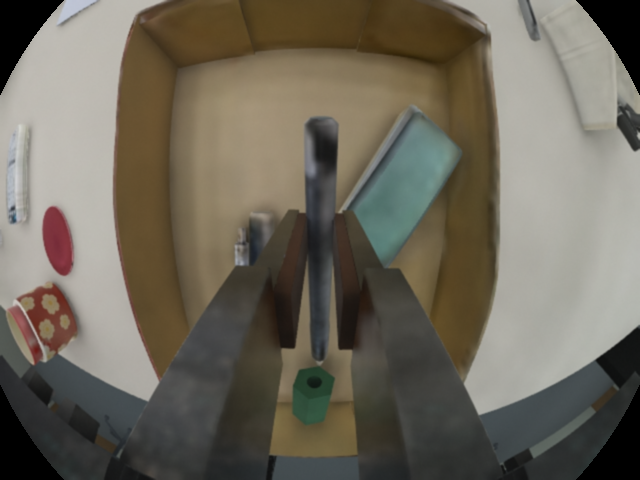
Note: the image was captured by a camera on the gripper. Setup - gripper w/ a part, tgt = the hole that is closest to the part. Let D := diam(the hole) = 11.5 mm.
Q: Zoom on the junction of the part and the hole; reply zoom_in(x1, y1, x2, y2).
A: zoom_in(270, 320, 370, 420)
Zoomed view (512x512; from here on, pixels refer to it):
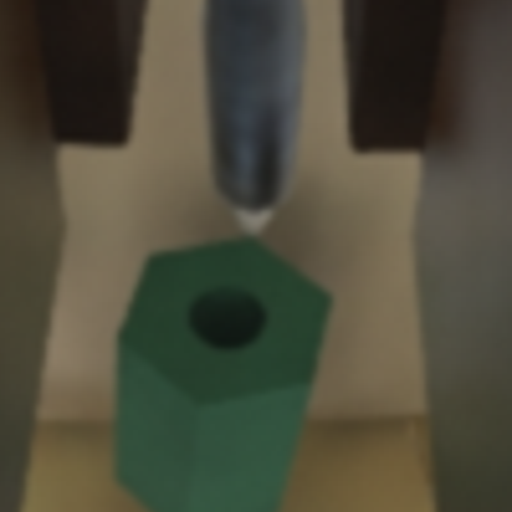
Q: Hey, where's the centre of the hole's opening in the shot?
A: (227,317)
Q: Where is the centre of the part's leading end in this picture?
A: (252,232)
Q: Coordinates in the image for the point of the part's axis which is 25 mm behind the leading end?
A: (253,160)
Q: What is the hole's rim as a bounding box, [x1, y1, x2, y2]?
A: [188, 287, 265, 349]
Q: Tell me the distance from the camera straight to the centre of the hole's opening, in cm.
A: 19.6 cm
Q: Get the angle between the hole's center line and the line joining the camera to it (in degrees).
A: 32 degrees
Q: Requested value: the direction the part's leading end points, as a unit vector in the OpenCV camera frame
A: [0.00, 0.78, 0.62]
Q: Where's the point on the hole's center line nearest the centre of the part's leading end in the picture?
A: (236,251)
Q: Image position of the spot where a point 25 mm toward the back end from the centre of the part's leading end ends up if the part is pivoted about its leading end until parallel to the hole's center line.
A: (269,121)
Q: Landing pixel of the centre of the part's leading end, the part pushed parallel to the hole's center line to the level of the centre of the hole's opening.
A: (242,299)
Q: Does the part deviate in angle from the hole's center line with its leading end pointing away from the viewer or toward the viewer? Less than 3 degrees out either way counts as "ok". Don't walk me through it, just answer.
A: away
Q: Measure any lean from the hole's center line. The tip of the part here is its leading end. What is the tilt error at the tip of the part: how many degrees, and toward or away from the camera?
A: 15° away from the camera
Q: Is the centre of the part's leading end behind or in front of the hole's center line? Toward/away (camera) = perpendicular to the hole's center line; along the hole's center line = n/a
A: behind
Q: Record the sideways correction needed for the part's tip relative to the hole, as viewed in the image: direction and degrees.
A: Left, 3°
